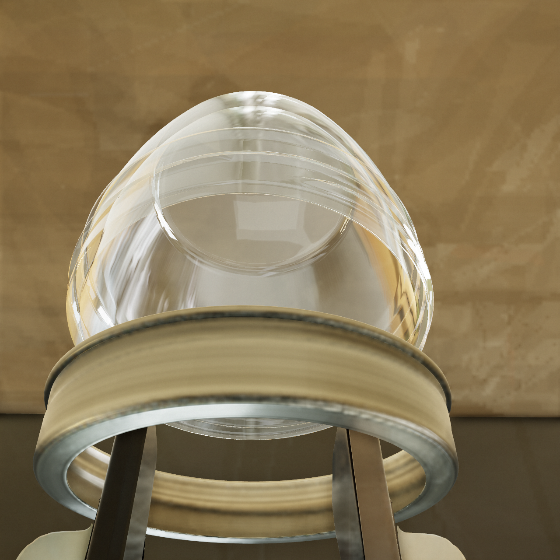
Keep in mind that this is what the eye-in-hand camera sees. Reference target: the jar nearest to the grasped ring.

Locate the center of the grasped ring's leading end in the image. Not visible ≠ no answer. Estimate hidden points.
[250, 416]

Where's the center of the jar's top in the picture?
[249, 337]

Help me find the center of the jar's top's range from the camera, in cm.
13.5 cm

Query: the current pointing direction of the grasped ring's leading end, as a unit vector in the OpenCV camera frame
[-0.01, -0.79, 0.62]

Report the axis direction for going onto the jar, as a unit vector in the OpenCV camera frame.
[-0.01, -0.65, 0.76]

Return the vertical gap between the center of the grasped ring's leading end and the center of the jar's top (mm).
13.6 mm

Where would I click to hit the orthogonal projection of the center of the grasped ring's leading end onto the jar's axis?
[247, 383]

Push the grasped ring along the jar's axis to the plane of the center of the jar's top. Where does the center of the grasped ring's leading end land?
[251, 370]

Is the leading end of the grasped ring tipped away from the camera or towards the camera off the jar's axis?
towards

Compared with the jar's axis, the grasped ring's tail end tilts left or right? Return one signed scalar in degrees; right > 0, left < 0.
0

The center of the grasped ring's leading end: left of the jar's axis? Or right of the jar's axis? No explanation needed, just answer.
right

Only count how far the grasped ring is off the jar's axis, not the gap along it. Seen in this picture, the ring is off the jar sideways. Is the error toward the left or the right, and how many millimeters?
Toward the right, 0.8 mm

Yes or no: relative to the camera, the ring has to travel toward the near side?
Yes
